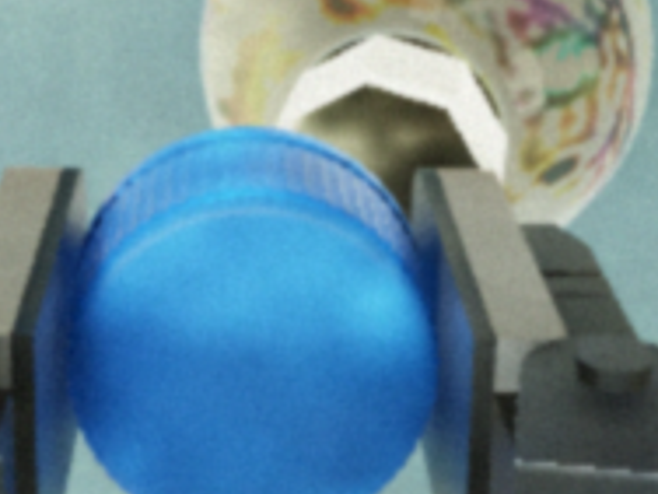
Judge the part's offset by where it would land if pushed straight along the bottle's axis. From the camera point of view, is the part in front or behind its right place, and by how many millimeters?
Behind, 3 mm

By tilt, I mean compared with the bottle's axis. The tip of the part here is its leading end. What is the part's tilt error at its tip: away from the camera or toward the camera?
The tip is off by 5° away from the camera.

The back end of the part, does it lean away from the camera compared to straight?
No

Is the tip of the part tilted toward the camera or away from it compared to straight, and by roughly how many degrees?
Away from the camera, 5°

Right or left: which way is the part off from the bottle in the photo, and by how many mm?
Left, 8 mm

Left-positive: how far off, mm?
8 mm

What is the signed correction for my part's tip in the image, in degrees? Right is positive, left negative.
10°
